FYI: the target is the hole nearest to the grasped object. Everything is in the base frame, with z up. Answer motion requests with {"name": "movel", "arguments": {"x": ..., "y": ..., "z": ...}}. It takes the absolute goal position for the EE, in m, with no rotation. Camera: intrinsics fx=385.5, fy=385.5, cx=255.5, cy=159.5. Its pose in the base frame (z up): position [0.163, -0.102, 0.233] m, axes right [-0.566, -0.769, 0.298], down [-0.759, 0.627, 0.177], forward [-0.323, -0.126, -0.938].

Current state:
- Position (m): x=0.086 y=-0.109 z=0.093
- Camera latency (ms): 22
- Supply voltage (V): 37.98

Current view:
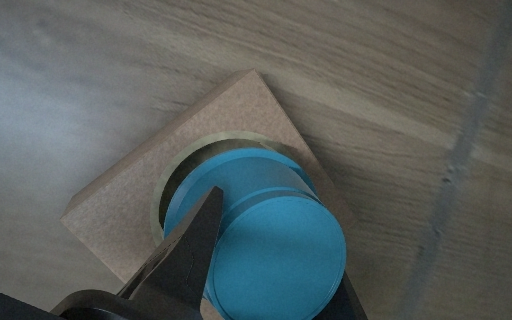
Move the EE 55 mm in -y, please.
{"name": "movel", "arguments": {"x": 0.086, "y": -0.164, "z": 0.093}}
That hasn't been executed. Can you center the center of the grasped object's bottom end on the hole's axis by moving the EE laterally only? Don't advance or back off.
{"name": "movel", "arguments": {"x": 0.085, "y": -0.109, "z": 0.093}}
